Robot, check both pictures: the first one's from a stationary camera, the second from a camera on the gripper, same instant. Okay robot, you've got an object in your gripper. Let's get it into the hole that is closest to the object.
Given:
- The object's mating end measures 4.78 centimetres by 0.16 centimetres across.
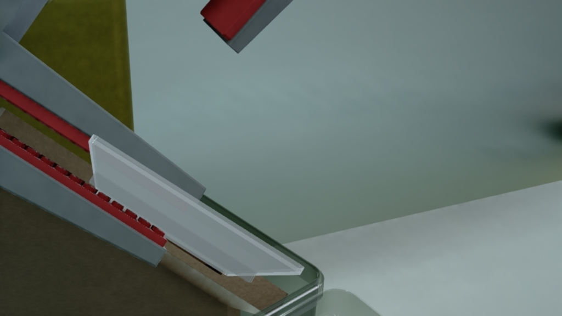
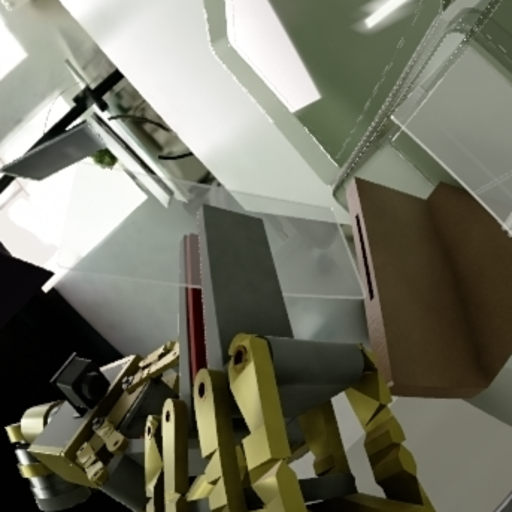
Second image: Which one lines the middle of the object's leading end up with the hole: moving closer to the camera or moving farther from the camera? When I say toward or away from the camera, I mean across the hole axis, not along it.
farther

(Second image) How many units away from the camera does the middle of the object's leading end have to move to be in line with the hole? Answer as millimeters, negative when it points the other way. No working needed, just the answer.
+2.2

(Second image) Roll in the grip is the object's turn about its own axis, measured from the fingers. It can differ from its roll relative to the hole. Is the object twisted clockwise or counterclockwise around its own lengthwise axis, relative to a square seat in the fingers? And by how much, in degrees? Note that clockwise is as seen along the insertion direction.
0°

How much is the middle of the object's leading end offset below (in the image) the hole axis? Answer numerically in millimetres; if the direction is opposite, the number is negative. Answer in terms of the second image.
+0.4

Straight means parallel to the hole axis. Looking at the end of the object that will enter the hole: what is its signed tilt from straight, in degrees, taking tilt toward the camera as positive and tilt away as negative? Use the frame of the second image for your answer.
-12°

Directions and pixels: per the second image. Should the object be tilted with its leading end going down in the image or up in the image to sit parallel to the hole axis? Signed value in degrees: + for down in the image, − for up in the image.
+7

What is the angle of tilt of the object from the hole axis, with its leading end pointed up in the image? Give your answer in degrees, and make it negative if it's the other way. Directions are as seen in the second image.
+7

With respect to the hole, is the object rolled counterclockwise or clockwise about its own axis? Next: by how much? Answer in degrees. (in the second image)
clockwise, 1°

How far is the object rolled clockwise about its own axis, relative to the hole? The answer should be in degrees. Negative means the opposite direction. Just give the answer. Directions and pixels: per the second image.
+1

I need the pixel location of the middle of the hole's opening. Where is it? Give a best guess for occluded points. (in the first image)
(162, 232)

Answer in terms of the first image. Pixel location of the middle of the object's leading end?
(163, 233)

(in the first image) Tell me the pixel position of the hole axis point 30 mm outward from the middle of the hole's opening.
(191, 235)

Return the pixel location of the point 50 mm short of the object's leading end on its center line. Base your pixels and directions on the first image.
(175, 223)

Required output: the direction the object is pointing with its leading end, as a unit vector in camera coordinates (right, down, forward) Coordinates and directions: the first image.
[-0.19, 0.13, 0.97]

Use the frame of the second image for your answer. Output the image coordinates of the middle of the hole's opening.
(364, 253)

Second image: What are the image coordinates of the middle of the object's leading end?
(348, 250)

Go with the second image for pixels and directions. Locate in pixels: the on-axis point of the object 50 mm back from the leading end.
(236, 236)

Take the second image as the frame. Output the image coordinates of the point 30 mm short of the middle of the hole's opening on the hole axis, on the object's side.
(300, 236)

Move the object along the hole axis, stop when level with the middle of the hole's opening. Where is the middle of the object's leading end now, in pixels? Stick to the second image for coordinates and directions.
(366, 254)

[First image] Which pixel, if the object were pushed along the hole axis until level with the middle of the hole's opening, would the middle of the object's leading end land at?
(155, 232)

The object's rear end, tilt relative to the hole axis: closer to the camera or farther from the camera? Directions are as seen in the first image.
closer

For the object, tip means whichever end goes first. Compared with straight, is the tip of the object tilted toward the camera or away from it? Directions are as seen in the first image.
The tip is tilted 13° away from the camera.
